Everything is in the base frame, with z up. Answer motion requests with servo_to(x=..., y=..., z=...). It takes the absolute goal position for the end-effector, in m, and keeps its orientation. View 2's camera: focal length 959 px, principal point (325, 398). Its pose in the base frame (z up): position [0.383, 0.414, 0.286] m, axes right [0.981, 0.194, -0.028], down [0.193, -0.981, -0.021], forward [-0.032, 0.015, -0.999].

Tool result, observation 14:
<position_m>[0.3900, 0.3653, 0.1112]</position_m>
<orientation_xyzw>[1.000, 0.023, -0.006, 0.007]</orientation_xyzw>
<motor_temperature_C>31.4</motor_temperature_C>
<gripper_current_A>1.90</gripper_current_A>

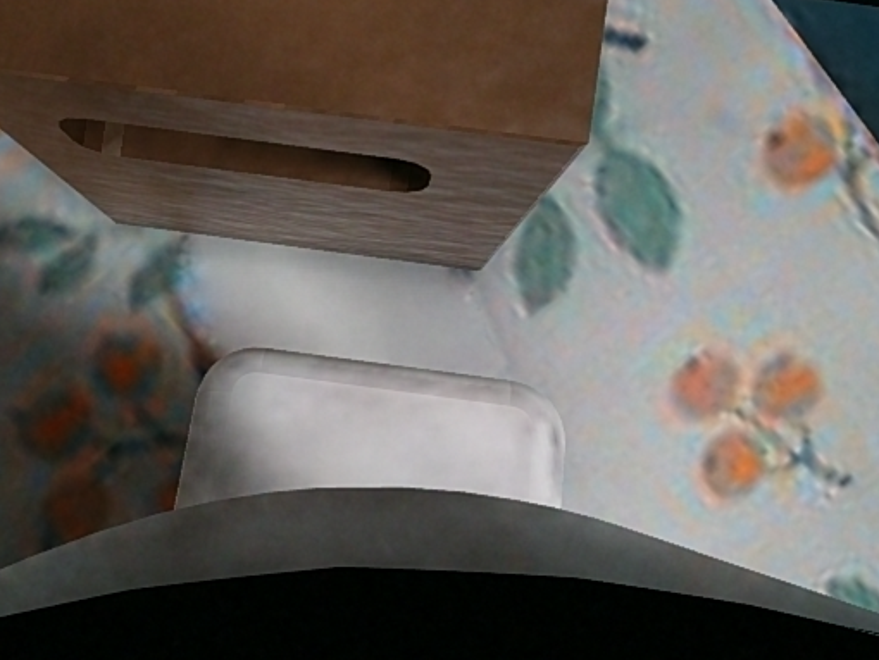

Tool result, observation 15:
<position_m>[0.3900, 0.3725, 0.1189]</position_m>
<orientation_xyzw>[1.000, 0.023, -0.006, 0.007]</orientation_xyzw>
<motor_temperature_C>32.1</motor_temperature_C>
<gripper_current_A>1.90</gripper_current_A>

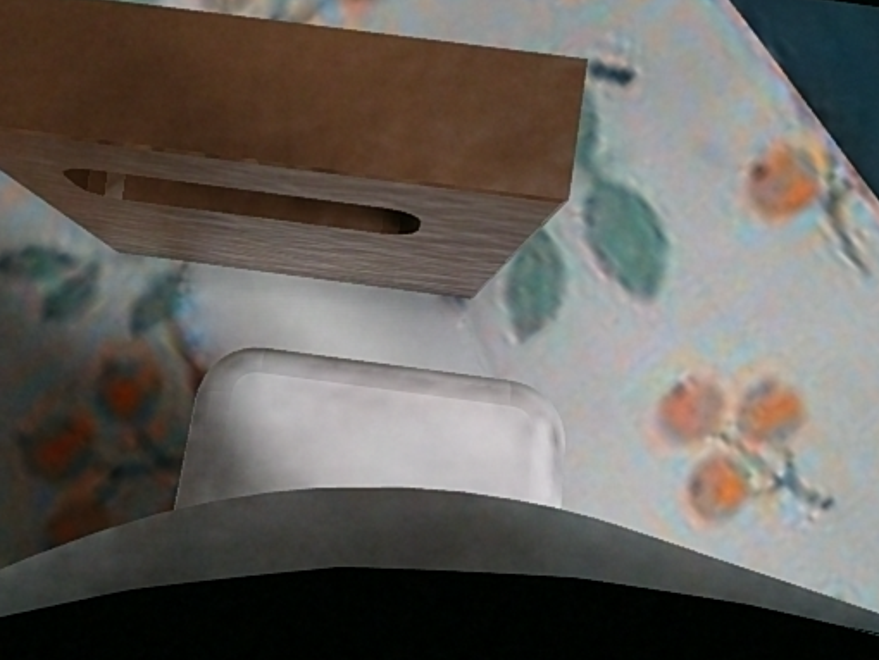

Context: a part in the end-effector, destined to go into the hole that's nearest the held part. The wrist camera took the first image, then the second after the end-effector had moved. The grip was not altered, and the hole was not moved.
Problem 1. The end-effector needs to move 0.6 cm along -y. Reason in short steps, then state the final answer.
Now at [0.3900, 0.3725, 0.1189]
Move by [0.0000, -0.0060, 0.0000]
x: 0.3900 + 0.0000 = 0.3900
y: 0.3725 - 0.0060 = 0.3665
z: 0.1189 + 0.0000 = 0.1189
So: servo_to(x=0.3900, y=0.3665, z=0.1189)
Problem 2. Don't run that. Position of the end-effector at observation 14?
[0.3900, 0.3653, 0.1112]
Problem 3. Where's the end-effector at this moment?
[0.3900, 0.3725, 0.1189]
